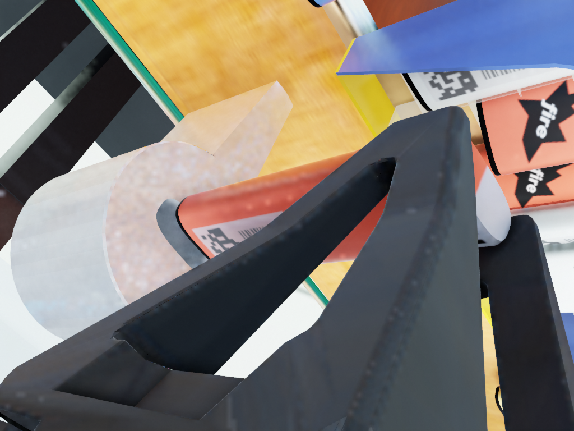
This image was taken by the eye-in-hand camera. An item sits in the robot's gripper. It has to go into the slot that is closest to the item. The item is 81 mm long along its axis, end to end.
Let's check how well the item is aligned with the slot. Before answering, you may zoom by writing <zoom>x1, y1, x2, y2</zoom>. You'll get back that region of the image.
<zoom>110, 120, 330, 340</zoom>
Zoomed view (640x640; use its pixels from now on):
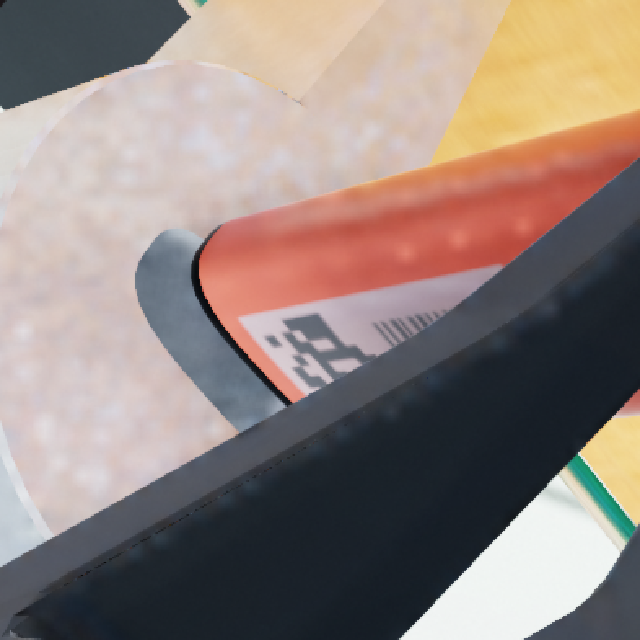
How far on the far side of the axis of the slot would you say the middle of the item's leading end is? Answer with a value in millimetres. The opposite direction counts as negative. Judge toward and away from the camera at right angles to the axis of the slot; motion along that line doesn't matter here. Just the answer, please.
+1
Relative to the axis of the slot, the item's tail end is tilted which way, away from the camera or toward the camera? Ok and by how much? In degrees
Toward, 7.6°
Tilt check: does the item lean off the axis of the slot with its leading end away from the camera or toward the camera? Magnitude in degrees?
Away, 7.6°
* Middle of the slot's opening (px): [232, 345]
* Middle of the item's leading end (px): [289, 335]
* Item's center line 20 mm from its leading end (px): [429, 309]
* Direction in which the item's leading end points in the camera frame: [-0.67, 0.13, 0.73]
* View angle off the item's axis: 36.3°
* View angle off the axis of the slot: 42.2°
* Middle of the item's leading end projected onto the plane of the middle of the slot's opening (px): [237, 345]
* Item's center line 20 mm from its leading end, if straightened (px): [451, 305]
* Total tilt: 7.6°
